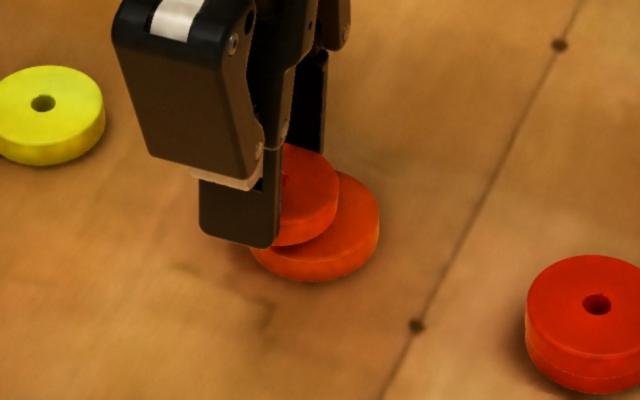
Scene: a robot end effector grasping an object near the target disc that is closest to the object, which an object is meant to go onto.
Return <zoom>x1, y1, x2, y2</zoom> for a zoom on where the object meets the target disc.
<zoom>70, 0, 450, 380</zoom>
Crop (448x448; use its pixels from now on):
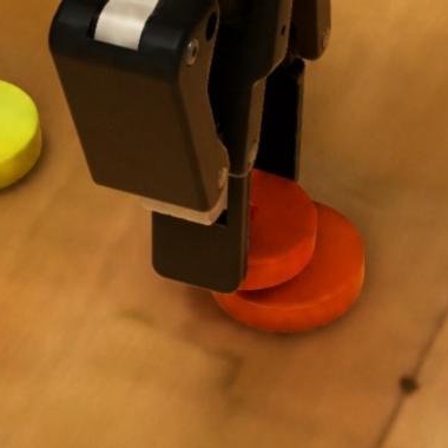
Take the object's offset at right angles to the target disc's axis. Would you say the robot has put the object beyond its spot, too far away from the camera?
No
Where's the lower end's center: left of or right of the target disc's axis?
left
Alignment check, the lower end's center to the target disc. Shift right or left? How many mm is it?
right, 11 mm
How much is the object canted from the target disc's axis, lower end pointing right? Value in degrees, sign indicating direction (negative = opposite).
-6
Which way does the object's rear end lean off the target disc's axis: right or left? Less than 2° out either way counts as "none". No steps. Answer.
right
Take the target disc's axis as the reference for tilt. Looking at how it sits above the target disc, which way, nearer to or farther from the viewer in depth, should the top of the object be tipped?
Toward the viewer
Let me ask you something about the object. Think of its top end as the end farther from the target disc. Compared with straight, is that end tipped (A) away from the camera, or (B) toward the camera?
A
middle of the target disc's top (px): (285, 250)
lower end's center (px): (238, 240)
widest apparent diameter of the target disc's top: 156 px
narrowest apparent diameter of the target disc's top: 111 px
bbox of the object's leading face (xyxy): [163, 191, 313, 291]
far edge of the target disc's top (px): (283, 195)
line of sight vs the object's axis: 49°
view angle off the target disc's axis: 45°
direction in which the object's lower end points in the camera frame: [-0.09, 0.76, 0.65]
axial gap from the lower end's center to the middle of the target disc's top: 5 mm
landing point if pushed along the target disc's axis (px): (239, 255)
